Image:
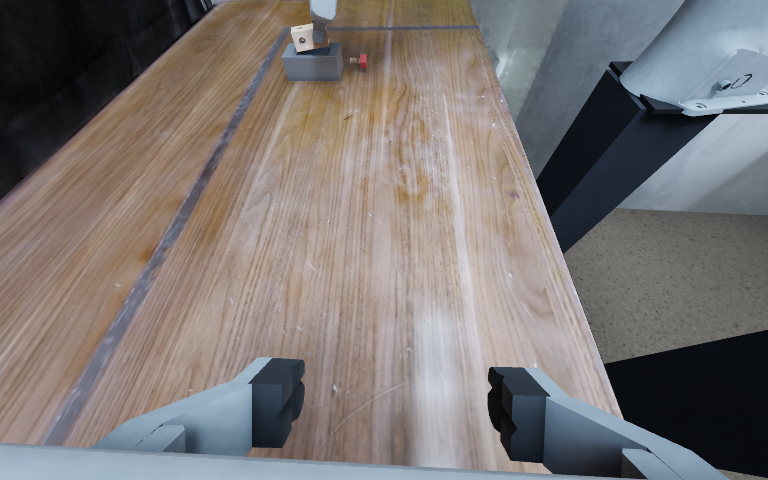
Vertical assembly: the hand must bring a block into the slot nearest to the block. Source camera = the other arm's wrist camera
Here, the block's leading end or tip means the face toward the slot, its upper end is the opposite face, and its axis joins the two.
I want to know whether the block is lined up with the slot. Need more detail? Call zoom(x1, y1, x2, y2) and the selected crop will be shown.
zoom(250, 0, 350, 100)
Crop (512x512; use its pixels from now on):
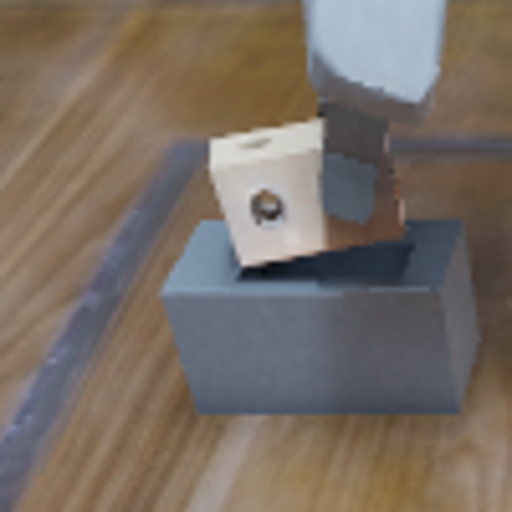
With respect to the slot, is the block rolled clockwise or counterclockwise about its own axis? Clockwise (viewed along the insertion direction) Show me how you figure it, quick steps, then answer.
Across its leading end, its midline runs from [241, 253] to [404, 222]
Matched to the slot, that would run from [244, 246] to [403, 229]
So it's rolled about 13° counterclockwise
=> Counterclockwise
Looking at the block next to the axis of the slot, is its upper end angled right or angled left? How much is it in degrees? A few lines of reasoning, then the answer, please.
Leading end at [323, 238]
30 mm back along its center line: [295, 136]
If it were straight, that would be at [301, 137]
The difference has a component of 6.0 px left
At about 2.89 px/mm, that's 6.0 / 2.89 = 2.1 mm
Its upper end leans asin(2.1 / 30) = 4° that way, so its leading end points right
=> Left, 4°
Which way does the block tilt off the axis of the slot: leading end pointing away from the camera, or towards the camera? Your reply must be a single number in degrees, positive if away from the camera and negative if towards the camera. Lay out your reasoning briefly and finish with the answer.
If it were straight, the block would be seen about 70° from end-on
It's seen about 74° from end-on
Its upper end leans 74 - 70 = 4° away from the camera, so its leading end points towards the camera
=> -4
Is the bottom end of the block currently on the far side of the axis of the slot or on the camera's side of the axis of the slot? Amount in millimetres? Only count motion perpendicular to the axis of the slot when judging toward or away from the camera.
Can't tell exactly from this view: probably between 17.0 mm to the camera's side and 1.0 mm to the far side. I'd look again from closer, or from another side.
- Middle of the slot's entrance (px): [326, 261]
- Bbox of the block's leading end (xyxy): [240, 208, 406, 268]
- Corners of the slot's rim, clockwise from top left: [254, 243], [414, 243], [401, 279], [236, 280]
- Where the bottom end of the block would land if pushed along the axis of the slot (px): [328, 263]
